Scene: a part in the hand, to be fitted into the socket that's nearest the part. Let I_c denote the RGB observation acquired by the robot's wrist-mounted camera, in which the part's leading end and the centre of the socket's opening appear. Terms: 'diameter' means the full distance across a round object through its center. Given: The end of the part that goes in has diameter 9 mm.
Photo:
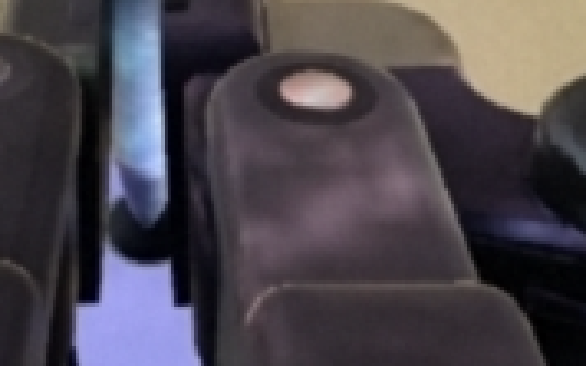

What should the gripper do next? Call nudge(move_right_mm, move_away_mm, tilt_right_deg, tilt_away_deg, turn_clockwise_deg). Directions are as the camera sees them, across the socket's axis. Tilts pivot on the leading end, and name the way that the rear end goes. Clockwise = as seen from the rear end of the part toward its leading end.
nudge(0.3, 0.5, 1, 8, 0)
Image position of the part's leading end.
(147, 225)
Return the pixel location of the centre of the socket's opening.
(149, 226)
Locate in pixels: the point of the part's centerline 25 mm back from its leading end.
(146, 153)
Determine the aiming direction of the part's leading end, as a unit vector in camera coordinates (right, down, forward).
[-0.02, 0.42, 0.91]
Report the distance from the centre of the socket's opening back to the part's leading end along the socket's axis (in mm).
1.1
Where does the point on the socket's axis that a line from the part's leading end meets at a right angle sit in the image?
(149, 222)
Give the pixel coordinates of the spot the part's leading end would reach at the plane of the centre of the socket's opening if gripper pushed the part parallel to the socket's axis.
(147, 229)
